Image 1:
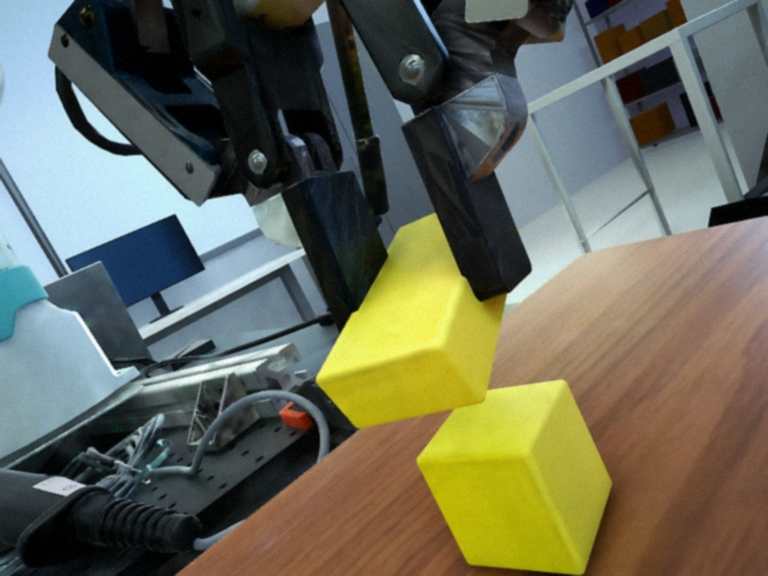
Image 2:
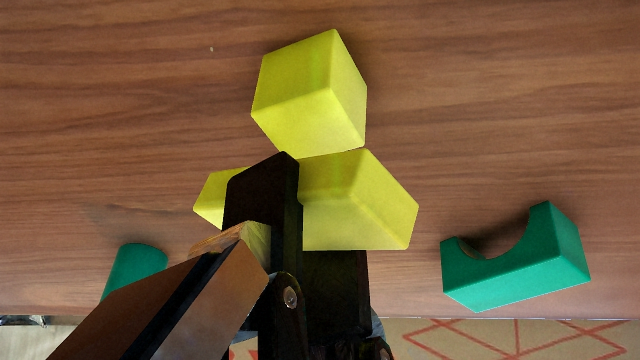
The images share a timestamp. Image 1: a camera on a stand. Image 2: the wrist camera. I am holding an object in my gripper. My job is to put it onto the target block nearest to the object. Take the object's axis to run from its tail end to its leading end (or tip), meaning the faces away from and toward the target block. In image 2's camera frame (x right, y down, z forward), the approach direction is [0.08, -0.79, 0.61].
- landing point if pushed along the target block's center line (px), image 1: (492, 410)
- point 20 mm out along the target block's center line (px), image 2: (302, 180)
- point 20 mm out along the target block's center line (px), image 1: (454, 341)
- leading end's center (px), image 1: (449, 320)
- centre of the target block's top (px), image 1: (490, 417)
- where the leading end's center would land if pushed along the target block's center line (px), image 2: (315, 127)
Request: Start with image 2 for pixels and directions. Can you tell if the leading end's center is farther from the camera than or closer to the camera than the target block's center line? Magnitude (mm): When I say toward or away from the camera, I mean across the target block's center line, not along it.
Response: closer, 2.5 mm
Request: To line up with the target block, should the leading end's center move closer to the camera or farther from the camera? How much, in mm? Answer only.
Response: farther, 2.5 mm
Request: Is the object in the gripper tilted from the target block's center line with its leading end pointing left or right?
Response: right
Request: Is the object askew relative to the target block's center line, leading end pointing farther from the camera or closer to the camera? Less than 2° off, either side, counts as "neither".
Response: closer
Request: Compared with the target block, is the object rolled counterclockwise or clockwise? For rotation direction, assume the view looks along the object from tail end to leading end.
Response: counterclockwise
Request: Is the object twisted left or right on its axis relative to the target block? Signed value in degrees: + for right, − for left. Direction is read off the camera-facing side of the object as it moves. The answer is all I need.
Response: -9
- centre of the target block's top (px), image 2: (308, 131)
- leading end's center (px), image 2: (308, 186)
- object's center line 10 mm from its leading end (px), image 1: (427, 285)
